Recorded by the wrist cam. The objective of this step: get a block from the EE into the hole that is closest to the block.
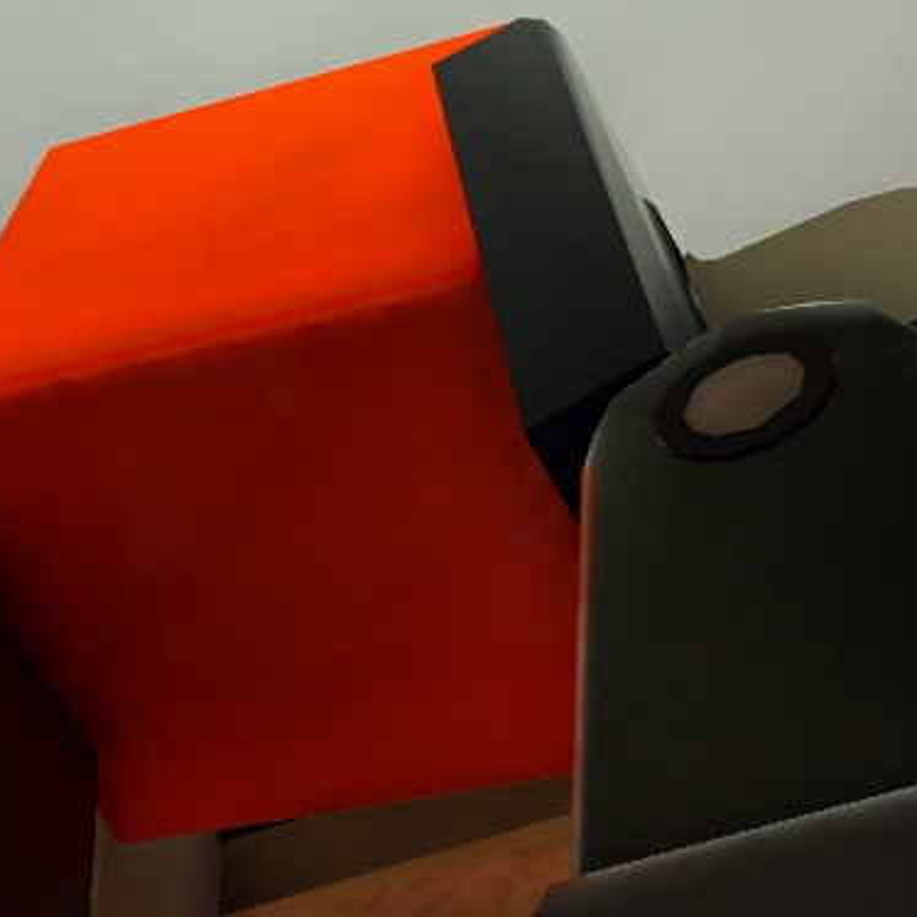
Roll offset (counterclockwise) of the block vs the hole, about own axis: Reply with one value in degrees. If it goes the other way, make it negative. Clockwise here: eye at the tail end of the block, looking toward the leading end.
-11
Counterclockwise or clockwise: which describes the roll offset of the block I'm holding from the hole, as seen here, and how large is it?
Clockwise, 11°.
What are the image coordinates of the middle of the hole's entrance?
[368, 695]
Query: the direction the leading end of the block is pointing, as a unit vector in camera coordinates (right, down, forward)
[0.34, 0.86, 0.38]
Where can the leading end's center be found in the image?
[402, 629]
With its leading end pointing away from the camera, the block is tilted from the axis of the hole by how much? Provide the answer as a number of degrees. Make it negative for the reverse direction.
5
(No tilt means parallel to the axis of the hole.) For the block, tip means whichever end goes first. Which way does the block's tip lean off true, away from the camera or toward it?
Away
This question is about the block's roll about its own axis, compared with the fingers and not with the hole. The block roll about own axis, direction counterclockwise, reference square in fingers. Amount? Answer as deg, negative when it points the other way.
-10
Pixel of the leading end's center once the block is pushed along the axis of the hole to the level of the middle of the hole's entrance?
[421, 677]
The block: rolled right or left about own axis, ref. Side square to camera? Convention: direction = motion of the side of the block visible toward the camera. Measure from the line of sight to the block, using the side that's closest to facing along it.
left
